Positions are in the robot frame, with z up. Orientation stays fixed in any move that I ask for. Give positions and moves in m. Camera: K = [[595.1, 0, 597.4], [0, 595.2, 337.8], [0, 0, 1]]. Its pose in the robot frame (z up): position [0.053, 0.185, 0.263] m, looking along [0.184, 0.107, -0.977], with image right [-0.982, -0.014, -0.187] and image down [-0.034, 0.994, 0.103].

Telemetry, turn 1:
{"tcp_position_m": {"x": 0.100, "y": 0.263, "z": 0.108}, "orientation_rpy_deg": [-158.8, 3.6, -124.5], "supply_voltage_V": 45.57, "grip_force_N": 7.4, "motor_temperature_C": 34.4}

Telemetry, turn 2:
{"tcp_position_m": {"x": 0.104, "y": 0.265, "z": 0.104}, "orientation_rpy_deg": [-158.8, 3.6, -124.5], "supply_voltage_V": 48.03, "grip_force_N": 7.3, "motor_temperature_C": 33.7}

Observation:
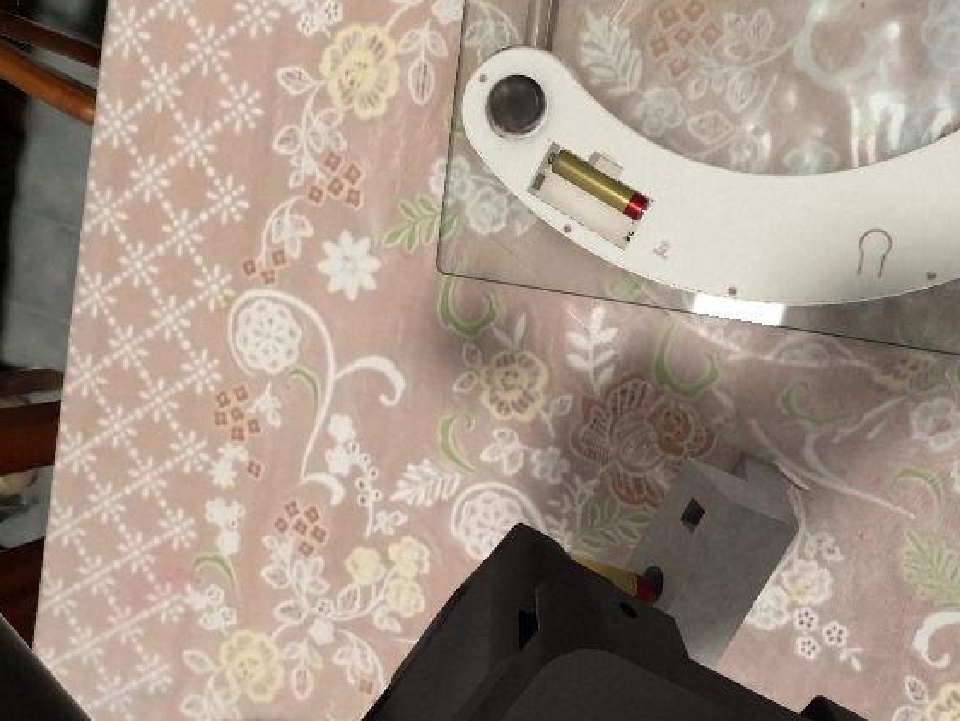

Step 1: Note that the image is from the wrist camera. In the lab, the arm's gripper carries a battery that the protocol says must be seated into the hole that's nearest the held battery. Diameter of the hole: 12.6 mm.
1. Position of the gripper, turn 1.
{"x": 0.100, "y": 0.263, "z": 0.108}
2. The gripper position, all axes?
{"x": 0.104, "y": 0.265, "z": 0.104}
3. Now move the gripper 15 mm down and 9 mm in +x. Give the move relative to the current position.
{"x": 0.009, "y": 0.000, "z": -0.015}
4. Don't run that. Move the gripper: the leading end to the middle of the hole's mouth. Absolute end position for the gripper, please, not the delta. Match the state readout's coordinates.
{"x": 0.102, "y": 0.264, "z": 0.101}
